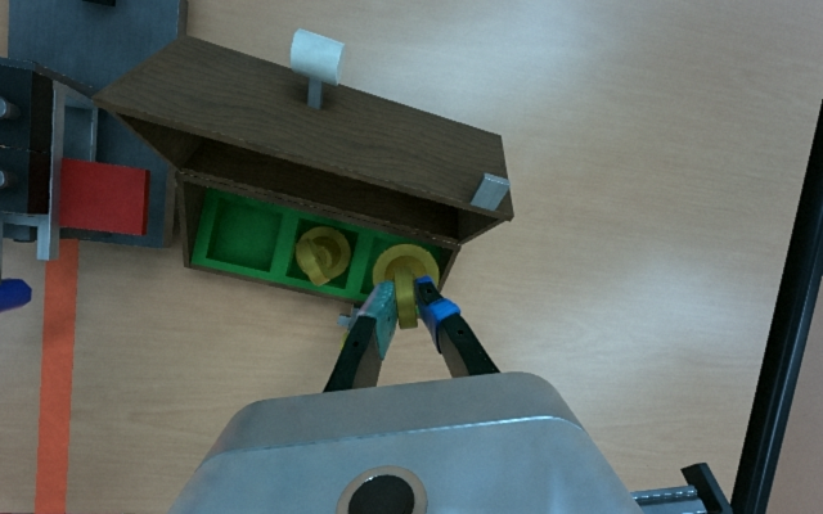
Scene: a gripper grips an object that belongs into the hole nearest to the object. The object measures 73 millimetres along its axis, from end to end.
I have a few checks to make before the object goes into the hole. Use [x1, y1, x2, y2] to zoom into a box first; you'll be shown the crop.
[320, 170, 480, 330]
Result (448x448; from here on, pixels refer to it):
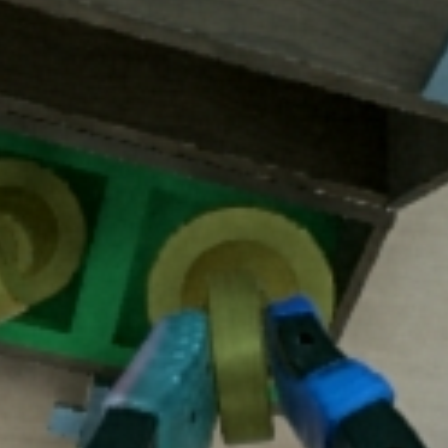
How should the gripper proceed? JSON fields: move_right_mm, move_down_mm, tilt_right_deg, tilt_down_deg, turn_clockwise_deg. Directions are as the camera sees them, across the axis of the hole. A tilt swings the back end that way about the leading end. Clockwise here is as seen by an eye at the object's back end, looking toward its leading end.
{"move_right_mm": -2.5, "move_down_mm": 4.6, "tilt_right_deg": 7, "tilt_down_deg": -1, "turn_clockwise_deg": 0}
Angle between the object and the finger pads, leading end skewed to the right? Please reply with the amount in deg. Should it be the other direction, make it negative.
0
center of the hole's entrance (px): [210, 284]
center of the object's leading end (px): [240, 293]
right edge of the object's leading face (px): [331, 293]
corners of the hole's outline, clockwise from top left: [150, 185], [309, 225], [268, 379], [110, 344]
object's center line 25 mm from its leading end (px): [240, 315]
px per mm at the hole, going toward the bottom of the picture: 3.7
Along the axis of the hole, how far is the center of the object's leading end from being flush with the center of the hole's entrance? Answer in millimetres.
Hard to tell from nearly end-on: about 35 to 62 mm. A side view would settle it.
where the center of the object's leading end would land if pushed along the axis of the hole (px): [219, 267]
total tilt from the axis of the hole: 7°
